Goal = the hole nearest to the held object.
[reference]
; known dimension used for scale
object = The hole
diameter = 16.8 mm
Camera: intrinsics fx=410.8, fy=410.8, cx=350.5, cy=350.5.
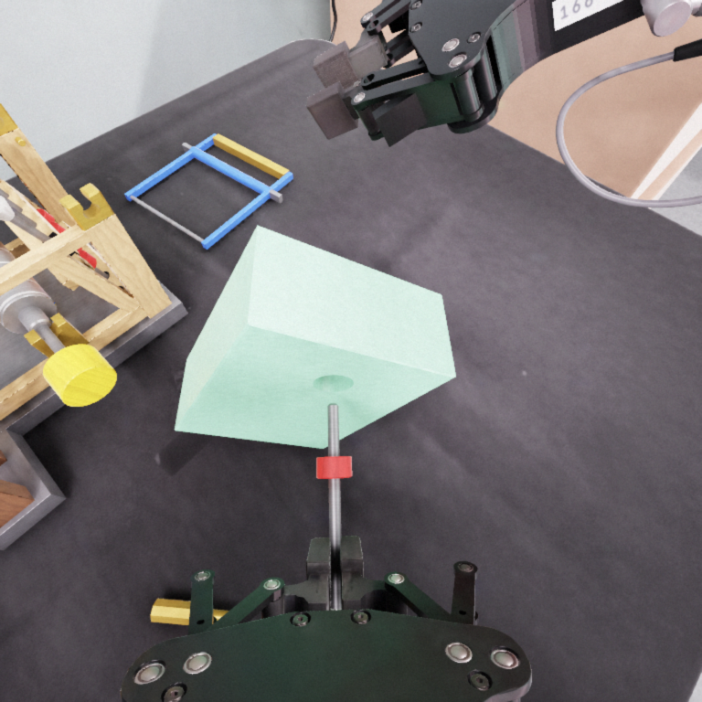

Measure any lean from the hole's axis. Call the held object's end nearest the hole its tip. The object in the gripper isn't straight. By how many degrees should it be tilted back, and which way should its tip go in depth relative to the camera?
14°, tip away from the camera
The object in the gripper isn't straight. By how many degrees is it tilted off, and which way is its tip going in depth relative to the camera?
14°, tip toward the camera
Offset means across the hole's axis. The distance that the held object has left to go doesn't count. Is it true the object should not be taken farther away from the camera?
Yes
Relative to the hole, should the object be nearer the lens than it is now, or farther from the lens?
Nearer
